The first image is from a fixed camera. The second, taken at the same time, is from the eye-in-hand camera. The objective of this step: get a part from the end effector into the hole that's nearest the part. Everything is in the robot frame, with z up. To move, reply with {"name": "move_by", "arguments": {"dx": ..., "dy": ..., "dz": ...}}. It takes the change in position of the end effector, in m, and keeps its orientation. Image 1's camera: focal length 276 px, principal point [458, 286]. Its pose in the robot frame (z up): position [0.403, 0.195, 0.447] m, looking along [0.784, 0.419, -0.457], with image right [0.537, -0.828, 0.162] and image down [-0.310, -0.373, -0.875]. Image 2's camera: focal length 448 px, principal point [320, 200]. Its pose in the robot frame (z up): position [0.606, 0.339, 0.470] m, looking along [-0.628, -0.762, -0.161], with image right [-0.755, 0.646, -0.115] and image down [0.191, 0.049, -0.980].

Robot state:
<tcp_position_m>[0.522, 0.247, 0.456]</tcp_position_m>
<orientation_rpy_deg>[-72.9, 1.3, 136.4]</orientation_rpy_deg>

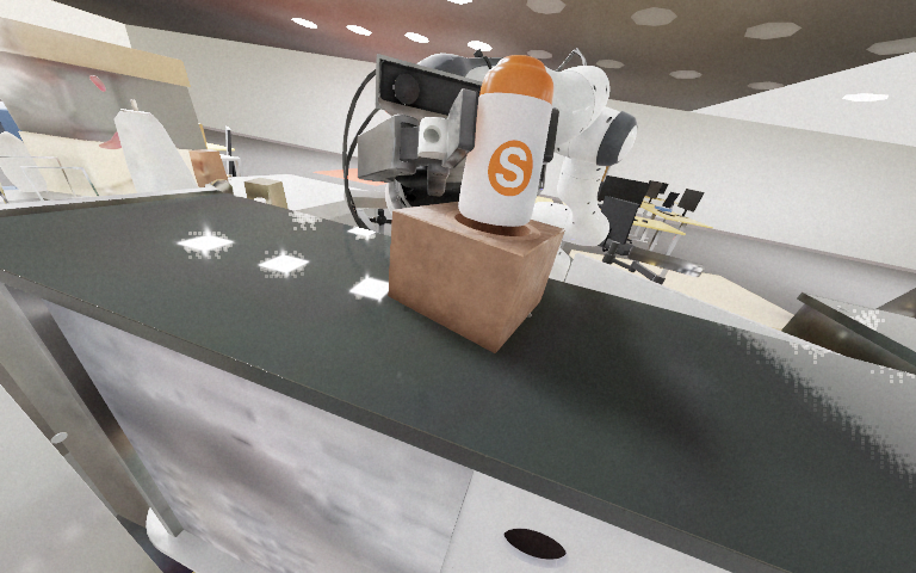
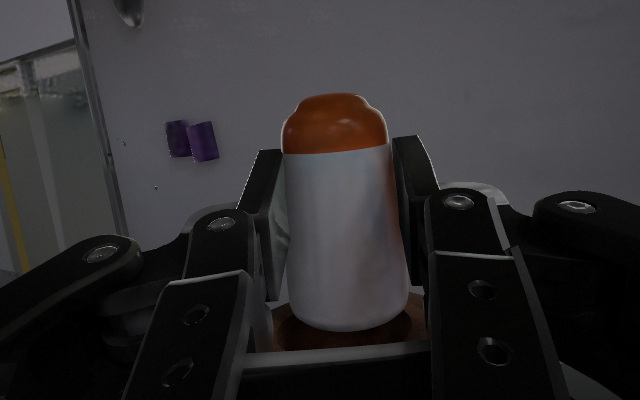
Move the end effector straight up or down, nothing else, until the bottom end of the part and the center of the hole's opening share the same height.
{"name": "move_by", "arguments": {"dx": 0.000, "dy": 0.000, "dz": -0.003}}
